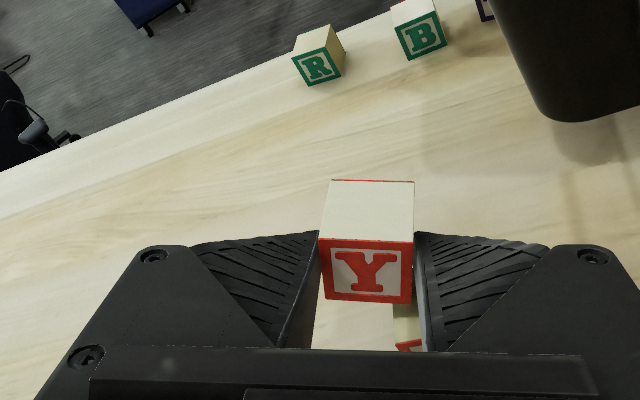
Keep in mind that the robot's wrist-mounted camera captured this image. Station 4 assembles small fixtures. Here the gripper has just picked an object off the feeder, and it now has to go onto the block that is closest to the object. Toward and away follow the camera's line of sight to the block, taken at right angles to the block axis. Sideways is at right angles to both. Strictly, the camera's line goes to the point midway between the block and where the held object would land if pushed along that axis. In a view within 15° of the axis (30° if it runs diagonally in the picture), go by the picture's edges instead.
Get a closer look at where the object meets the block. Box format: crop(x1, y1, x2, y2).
crop(260, 130, 530, 400)
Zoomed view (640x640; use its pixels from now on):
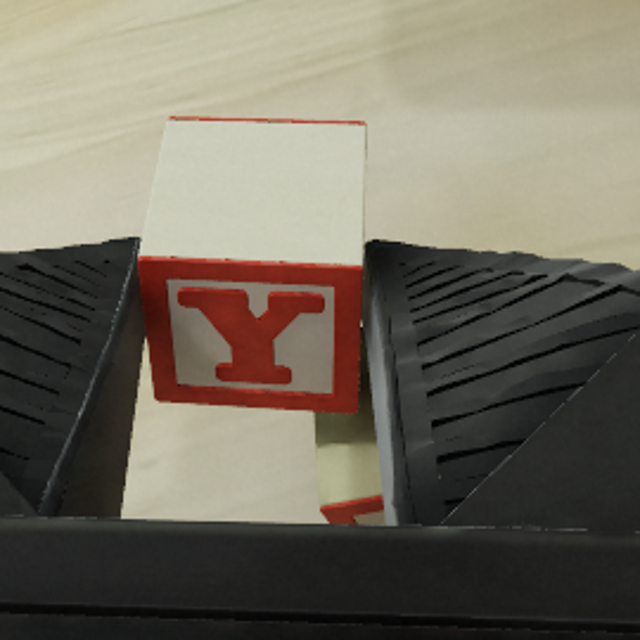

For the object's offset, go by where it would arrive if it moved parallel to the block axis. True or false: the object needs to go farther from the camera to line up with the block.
False

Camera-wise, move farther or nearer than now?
Nearer

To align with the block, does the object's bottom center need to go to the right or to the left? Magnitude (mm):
Right, 11.8 mm

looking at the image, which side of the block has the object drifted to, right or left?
left

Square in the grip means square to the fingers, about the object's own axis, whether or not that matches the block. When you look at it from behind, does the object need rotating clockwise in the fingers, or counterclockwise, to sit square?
counterclockwise

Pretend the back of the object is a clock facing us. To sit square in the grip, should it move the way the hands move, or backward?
It should move backward, 4°.

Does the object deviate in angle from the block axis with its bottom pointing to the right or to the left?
Left

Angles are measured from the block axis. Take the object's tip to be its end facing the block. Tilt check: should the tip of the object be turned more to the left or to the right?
right

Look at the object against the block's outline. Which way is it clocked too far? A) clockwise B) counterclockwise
A

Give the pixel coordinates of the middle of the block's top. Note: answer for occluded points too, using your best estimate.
(405, 400)

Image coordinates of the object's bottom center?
(262, 330)

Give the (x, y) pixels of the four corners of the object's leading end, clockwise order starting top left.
(179, 256), (362, 264), (357, 414), (154, 402)

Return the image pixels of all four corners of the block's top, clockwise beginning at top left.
(307, 338), (489, 294), (520, 473), (317, 511)

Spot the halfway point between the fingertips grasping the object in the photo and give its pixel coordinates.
(254, 223)

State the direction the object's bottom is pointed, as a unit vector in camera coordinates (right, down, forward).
[0.08, 0.76, 0.65]

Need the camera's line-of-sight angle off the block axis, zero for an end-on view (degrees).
35°

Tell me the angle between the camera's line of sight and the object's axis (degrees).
42°

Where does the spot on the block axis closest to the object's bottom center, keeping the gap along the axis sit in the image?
(376, 354)

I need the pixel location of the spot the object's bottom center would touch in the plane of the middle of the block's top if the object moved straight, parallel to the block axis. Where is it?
(294, 374)

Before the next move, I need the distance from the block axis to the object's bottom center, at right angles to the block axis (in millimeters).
19.5 mm
